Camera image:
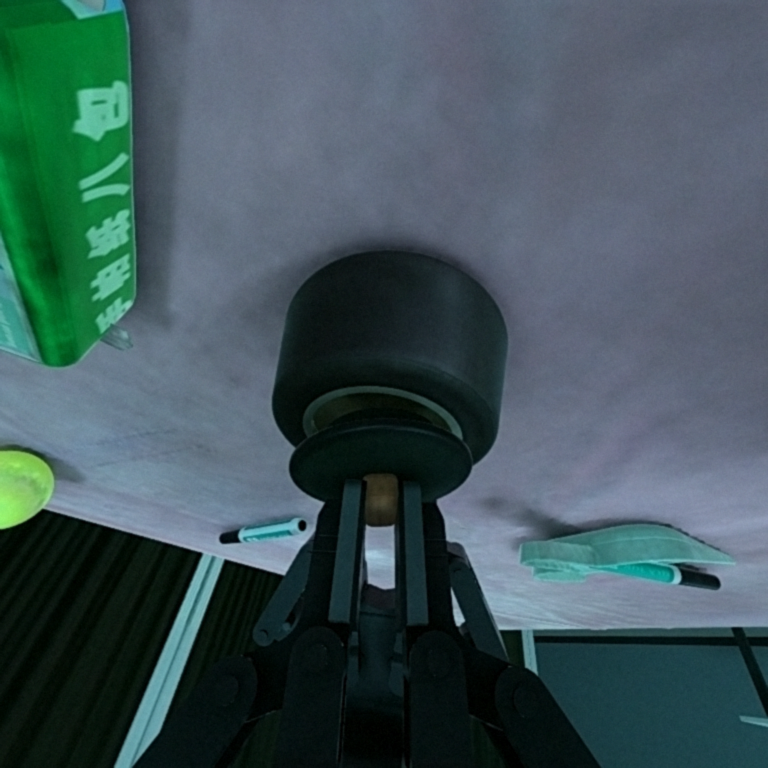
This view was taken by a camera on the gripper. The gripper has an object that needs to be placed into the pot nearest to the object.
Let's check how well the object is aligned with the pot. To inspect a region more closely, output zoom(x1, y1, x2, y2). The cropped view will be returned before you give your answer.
zoom(250, 300, 500, 550)
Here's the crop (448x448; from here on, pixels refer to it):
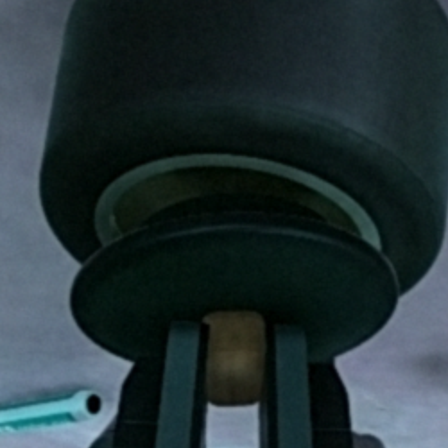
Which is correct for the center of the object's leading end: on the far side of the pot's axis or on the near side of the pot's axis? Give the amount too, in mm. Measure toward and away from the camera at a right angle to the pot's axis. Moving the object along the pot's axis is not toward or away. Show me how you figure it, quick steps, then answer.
Leading end at (233, 253), pot at (234, 246)
Gap along the axis ≈ 5.5 mm
Pushed straight in, it lands at (236, 230)
Its miss has a component of 15.6 px to the near side
Scale that way ≈ 2.55 px/mm
Offset = 15.6 / 2.55 = 6.1 mm
=> 6.1 mm to the near side
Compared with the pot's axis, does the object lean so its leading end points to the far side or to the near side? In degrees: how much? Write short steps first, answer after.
Leading end at (233, 253)
20 mm back along its center line: (236, 350)
If it were straight, that would be at (219, 349)
The difference has a component of 0.7 px to the near side
At about 2.23 px/mm, that's 0.7 / 2.23 = 0.3 mm
Its rear end leans asin(0.3 / 20) = 1° that way, so its leading end points to the far side
=> 1° to the far side
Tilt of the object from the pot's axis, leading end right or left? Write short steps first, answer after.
Leading end at (233, 253)
20 mm back along its center line: (236, 350)
If it were straight, that would be at (219, 349)
The difference has a component of 16.8 px right
At about 5.56 px/mm, that's 16.8 / 5.56 = 3.0 mm
Its rear end leans asin(3.0 / 20) = 9° that way, so its leading end points left
=> left
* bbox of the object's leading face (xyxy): [127, 191, 338, 302]
